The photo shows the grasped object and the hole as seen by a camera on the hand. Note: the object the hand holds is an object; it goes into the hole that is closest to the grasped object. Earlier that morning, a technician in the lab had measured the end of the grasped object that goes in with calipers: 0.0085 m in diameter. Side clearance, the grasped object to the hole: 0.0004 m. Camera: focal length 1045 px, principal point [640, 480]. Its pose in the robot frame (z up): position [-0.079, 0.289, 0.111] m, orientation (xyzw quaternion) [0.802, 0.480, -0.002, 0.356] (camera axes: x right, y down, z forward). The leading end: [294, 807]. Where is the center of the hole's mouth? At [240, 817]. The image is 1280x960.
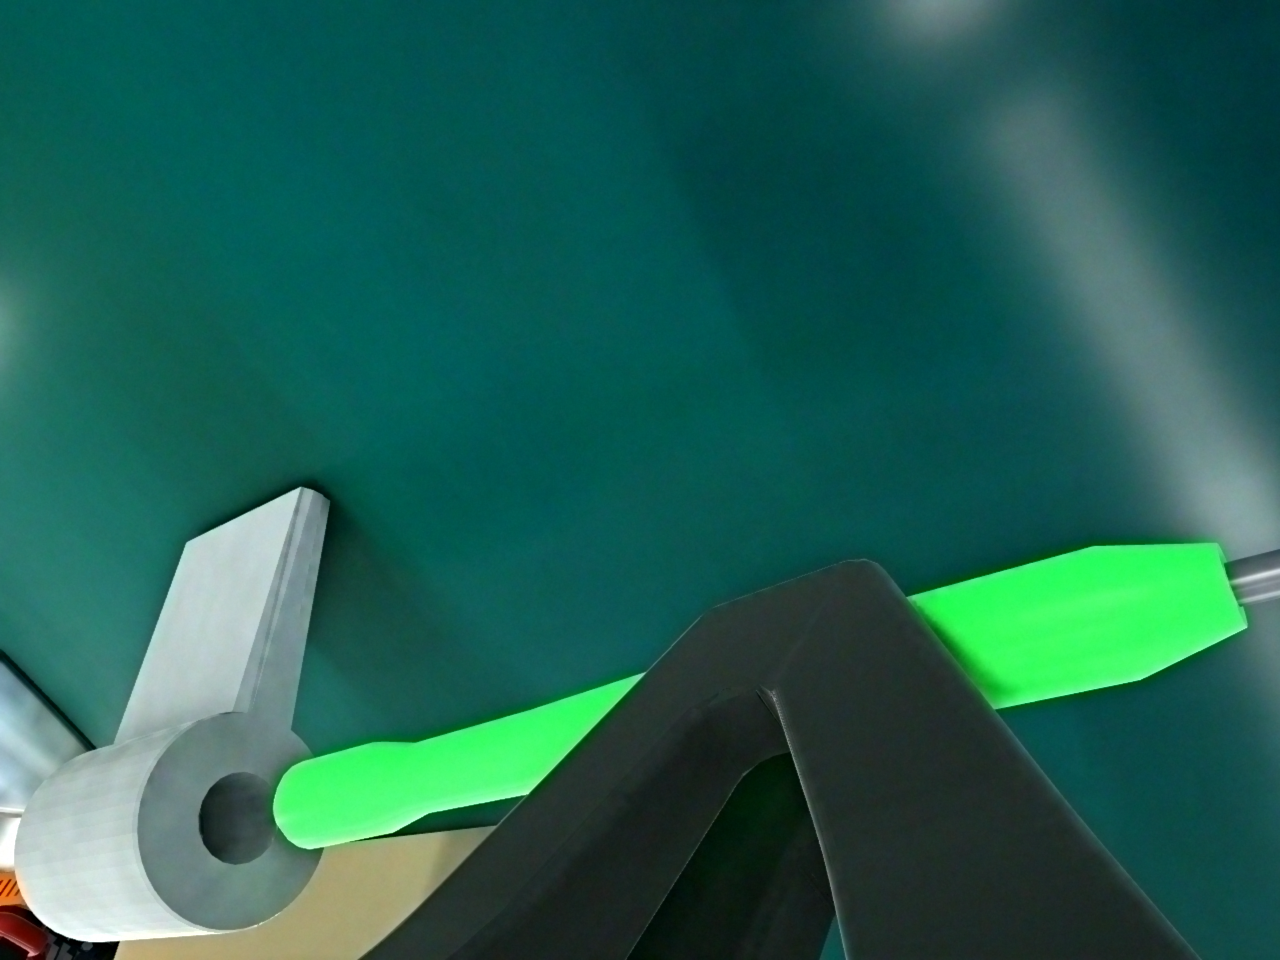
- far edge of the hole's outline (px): [279, 810]
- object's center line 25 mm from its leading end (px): [471, 766]
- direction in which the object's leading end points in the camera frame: [-0.80, 0.31, 0.51]
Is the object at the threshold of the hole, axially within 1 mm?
no
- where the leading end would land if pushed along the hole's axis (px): [244, 817]
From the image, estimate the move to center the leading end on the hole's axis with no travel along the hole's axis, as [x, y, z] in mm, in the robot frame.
[-0.3, 0.0, 0.3]
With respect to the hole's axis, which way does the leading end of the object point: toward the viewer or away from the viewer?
toward
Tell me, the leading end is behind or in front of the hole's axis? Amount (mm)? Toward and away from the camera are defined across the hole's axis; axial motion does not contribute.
0 mm
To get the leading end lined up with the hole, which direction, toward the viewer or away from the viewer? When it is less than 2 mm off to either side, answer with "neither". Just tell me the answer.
neither
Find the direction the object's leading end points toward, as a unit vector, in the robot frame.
[-0.02, -1.00, 0.07]
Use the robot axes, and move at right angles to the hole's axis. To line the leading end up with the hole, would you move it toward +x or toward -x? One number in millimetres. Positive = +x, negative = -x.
0
